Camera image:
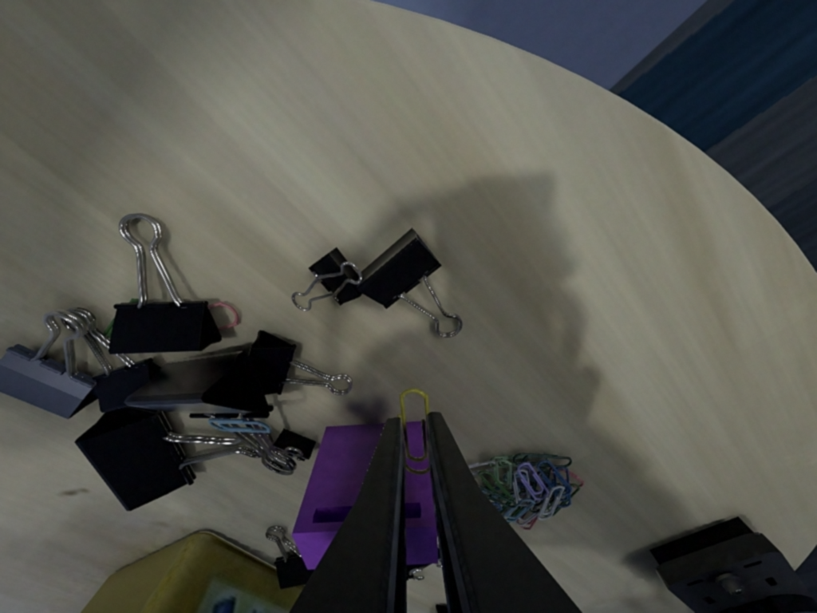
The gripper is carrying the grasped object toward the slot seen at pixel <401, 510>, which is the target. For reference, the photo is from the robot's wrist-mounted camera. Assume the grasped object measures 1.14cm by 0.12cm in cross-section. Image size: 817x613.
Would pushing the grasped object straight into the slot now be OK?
Not yet. Tilt the grasped object's back end 3° to the near side, pivoting on its leading end. Turn it 9° counterclockwise, as seen from its back end. Shift the grasped object 8.1 mm left and 5.5 mm to the near side. Then slide it straight in.
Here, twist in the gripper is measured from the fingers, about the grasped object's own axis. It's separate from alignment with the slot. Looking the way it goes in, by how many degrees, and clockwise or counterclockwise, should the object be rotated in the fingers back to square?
It should be rotated 10° counterclockwise back to square.
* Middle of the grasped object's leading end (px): (418, 473)
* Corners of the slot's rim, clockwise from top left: (382, 504), (421, 502), (421, 517), (381, 519)
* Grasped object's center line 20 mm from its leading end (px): (415, 435)
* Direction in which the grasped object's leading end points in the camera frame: [0.07, 0.92, 0.38]
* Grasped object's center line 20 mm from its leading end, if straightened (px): (415, 438)
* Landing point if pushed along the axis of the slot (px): (419, 492)
